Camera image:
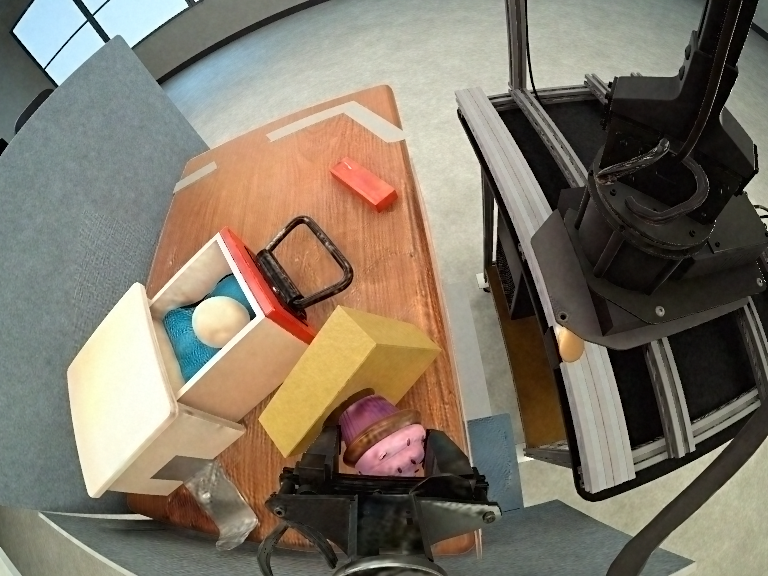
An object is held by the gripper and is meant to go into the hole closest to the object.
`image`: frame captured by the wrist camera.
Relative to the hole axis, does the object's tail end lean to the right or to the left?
Left

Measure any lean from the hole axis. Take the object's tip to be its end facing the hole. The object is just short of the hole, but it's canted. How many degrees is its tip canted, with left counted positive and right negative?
-7.6°

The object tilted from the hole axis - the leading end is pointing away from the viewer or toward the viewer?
Away

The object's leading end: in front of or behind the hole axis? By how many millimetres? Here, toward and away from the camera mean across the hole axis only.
Behind, 4 mm

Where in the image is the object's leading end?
[360, 409]

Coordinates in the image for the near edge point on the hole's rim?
[341, 402]

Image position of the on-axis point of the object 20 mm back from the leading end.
[378, 435]

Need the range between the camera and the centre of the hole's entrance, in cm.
20.4 cm

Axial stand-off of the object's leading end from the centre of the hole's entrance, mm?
2 mm

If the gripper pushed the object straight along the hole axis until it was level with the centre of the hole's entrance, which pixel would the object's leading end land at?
[357, 406]
